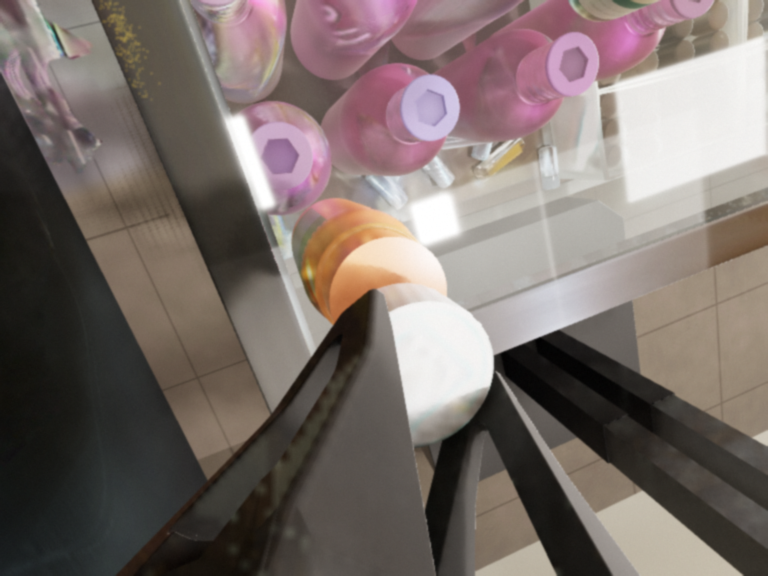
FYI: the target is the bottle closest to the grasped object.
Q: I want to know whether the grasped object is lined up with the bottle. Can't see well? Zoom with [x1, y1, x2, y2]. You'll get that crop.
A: [210, 140, 540, 470]
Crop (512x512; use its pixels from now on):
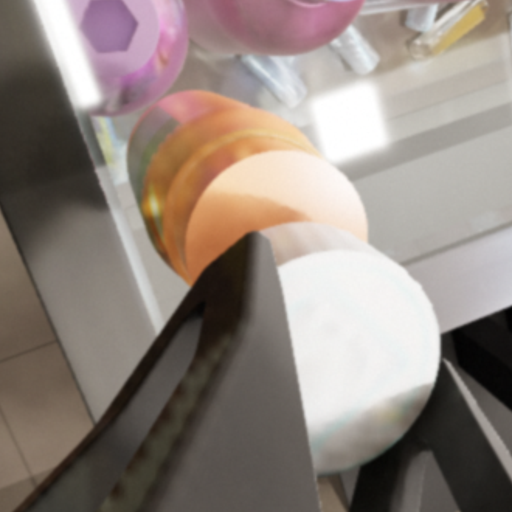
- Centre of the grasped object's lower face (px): (294, 325)
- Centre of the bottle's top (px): (279, 244)
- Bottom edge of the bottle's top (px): (279, 333)
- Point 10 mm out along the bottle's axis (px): (293, 258)
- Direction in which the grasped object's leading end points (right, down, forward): [-0.26, -0.25, 0.93]
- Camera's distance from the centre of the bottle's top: 14.5 cm
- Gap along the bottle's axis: 13.4 mm
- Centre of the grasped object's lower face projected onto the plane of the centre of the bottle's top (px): (276, 301)
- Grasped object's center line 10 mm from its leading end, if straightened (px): (310, 346)
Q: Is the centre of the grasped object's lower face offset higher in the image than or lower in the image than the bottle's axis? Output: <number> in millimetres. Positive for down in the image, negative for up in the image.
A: 12.5
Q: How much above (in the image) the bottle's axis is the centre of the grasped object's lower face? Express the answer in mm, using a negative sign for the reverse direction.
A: -12.5
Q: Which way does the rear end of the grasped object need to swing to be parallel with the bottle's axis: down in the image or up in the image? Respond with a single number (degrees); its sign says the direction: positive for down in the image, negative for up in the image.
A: 0
